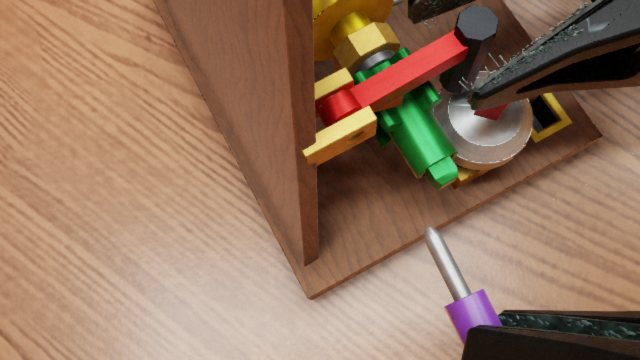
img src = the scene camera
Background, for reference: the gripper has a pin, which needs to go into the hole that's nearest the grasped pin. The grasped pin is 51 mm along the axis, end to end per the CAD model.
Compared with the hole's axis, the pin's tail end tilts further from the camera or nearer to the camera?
Nearer

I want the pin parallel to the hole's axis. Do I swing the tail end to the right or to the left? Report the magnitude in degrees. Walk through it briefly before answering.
Leading end at (427, 227)
30 mm back along its center line: (470, 312)
If it were straight, that would be at (477, 308)
The difference has a component of 7.9 px to the left
At about 3.17 px/mm, that's 7.9 / 3.17 = 2.5 mm
Its tail end leans asin(2.5 / 30) = 5° that way, so its leading end points to the right
Answer: Right, 5°

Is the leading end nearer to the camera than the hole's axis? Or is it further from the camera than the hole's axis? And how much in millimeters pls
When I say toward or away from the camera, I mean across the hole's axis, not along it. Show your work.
Leading end at (427, 227), hole at (357, 137)
Gap along the axis ≈ 39.6 mm
Pushed straight in, it lands at (368, 130)
Its miss has a component of 0.1 px nearer to the camera
Scale that way ≈ 0.81 px/mm
Offset = 0.1 / 0.81 = 0.1 mm
Answer: Nearer, 0.1 mm

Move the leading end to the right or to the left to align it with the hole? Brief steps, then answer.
Leading end at (427, 227), hole at (357, 137)
Gap along the axis ≈ 39.6 mm
Pushed straight in, it lands at (368, 130)
Its miss has a component of 12.9 px to the right
Scale that way ≈ 2.85 px/mm
Offset = 12.9 / 2.85 = 4.5 mm
Answer: Left

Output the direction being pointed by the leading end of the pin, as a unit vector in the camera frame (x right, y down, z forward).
[-0.39, -0.87, 0.30]

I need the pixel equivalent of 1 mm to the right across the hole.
2.8
